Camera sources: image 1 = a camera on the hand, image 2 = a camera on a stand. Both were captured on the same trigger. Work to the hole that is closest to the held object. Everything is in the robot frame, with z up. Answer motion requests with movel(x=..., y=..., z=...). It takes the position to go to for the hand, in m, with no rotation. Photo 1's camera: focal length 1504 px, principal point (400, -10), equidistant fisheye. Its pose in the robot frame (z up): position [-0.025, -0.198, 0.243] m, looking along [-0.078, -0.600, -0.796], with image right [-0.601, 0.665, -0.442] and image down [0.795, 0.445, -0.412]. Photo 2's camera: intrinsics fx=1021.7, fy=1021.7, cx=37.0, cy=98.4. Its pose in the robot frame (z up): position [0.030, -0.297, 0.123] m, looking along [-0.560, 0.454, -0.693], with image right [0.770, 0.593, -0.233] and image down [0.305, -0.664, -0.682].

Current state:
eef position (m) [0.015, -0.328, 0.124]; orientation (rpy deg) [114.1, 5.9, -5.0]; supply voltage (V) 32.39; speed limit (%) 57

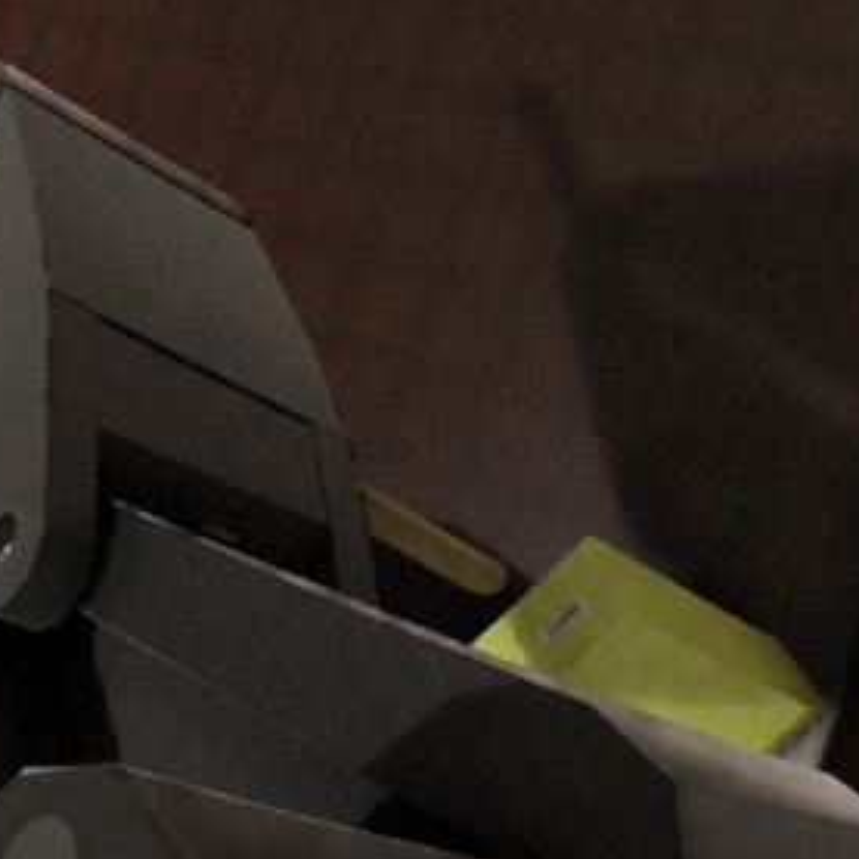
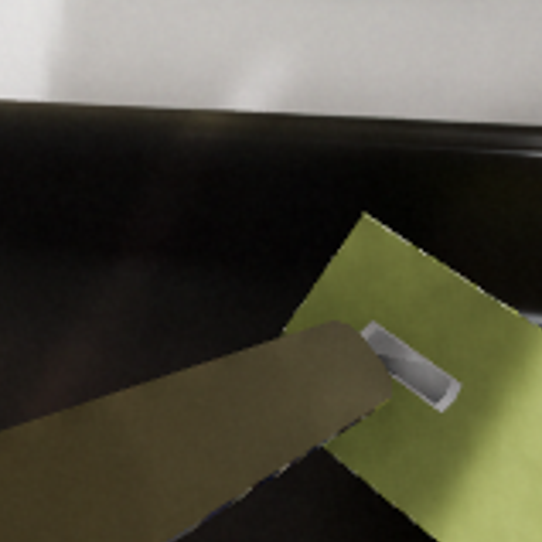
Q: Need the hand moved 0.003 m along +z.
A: movel(x=0.015, y=-0.328, z=0.127)
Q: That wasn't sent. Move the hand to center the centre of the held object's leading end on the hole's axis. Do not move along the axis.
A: movel(x=0.015, y=-0.328, z=0.124)
